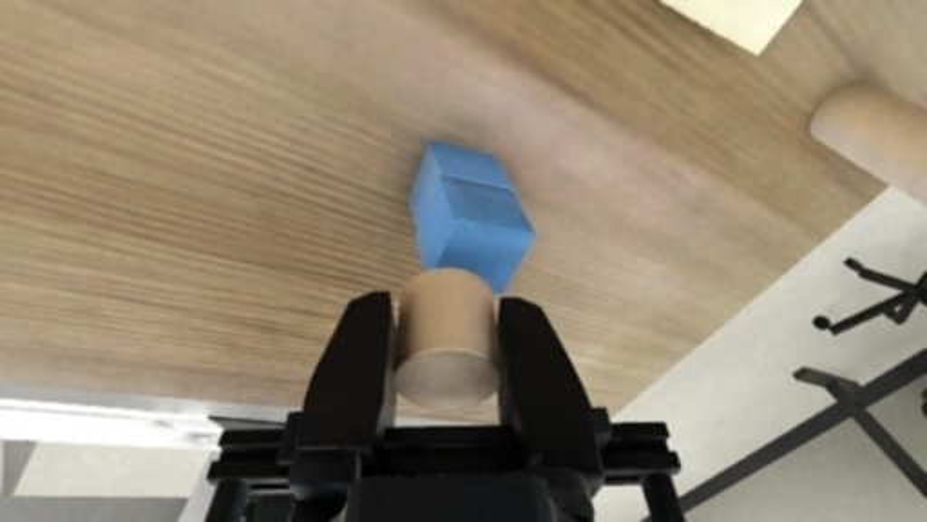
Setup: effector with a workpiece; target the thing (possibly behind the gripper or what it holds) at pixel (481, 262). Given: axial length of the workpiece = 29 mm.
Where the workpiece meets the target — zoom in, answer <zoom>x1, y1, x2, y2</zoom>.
<zoom>240, 140, 590, 490</zoom>
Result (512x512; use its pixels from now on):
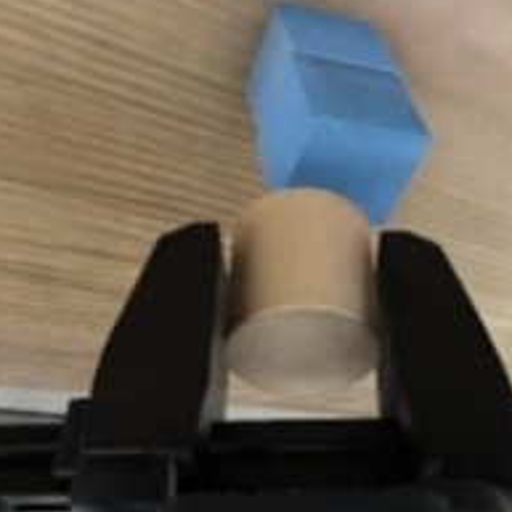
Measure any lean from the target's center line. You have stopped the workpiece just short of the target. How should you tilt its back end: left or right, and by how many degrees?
Right, 11°
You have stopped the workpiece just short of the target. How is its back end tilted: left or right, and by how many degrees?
Left, 11°
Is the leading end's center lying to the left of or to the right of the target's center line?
Left
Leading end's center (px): [302, 234]
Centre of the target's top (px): [352, 180]
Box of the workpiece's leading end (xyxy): [233, 185, 370, 277]
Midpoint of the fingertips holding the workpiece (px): [302, 253]
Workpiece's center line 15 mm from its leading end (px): [302, 291]
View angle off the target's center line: 46 degrees
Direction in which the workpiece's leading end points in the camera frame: [-0.03, -0.68, 0.73]
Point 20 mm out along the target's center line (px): [377, 245]
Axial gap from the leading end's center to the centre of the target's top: 11.7 mm
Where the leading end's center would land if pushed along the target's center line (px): [291, 196]
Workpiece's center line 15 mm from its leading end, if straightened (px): [317, 290]
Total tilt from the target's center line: 12 degrees
